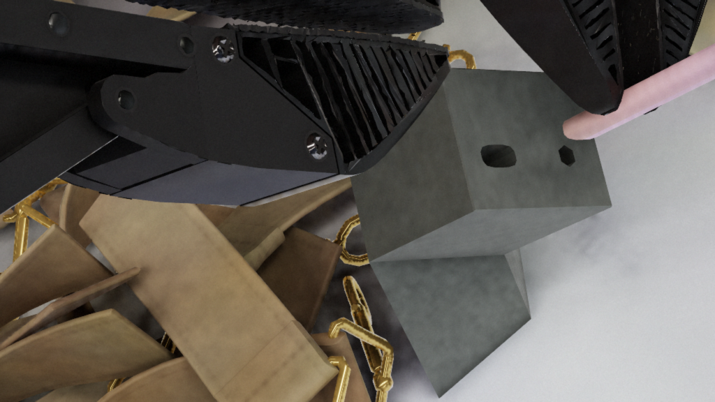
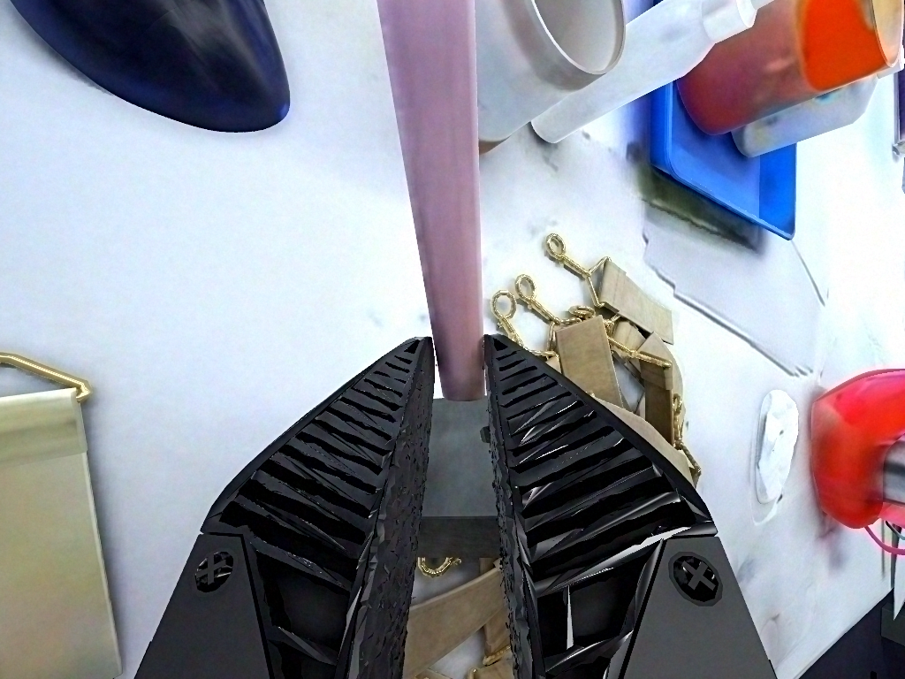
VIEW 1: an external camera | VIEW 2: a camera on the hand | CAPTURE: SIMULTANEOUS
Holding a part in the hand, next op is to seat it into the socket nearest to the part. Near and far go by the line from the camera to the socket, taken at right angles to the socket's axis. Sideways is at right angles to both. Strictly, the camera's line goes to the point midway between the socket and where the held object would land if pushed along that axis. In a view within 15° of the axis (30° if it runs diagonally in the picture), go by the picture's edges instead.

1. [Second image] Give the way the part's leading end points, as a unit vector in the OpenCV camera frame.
[0.08, 0.69, 0.72]
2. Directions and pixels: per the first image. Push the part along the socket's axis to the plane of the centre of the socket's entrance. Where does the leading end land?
(521, 159)
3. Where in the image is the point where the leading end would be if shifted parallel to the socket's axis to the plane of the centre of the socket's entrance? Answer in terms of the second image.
(473, 432)
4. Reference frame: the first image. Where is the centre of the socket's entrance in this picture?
(498, 156)
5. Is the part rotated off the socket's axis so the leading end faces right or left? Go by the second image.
left
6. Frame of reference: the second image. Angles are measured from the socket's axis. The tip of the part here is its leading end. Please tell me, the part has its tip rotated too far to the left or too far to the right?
Too far to the left.
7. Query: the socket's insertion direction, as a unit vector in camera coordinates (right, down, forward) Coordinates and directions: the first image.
[-0.59, 0.32, 0.74]
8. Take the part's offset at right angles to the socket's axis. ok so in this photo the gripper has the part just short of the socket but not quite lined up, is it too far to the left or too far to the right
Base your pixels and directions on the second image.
too far to the left
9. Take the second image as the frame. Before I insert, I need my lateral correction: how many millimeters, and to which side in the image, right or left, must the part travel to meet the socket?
8 mm, right
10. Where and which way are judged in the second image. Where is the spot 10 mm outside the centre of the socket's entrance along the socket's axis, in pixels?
(496, 417)
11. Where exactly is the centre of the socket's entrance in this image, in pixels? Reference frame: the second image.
(499, 433)
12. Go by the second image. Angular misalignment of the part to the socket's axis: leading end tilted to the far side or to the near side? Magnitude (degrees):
1° to the near side
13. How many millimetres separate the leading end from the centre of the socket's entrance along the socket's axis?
21 mm
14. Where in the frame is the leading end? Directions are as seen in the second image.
(464, 395)
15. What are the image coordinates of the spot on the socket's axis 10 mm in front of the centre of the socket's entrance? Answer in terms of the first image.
(523, 143)
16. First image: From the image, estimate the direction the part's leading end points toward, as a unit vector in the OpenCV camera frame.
[-0.52, 0.29, 0.80]
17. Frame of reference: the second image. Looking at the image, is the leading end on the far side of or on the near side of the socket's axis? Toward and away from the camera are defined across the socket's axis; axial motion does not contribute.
far side
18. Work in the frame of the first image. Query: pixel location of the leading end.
(576, 131)
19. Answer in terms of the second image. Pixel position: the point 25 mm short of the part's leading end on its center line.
(458, 334)
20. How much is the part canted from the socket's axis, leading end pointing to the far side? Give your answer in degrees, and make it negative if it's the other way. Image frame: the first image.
5
